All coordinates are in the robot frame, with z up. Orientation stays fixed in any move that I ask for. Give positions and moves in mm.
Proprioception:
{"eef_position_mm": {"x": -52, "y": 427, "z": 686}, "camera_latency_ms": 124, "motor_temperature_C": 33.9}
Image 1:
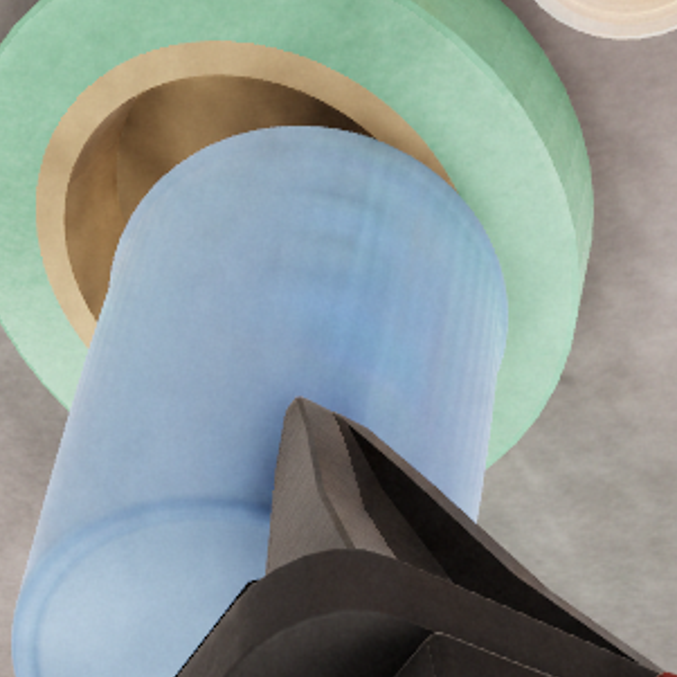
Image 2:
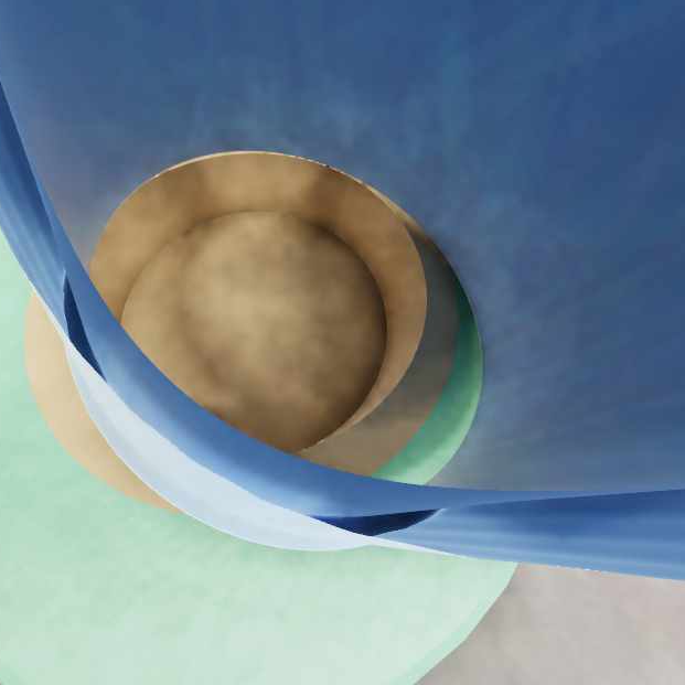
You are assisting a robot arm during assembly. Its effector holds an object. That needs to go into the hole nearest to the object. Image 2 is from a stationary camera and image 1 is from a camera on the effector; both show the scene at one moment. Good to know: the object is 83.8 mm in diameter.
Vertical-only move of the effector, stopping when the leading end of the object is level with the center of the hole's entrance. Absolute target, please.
{"x": -52, "y": 427, "z": 676}
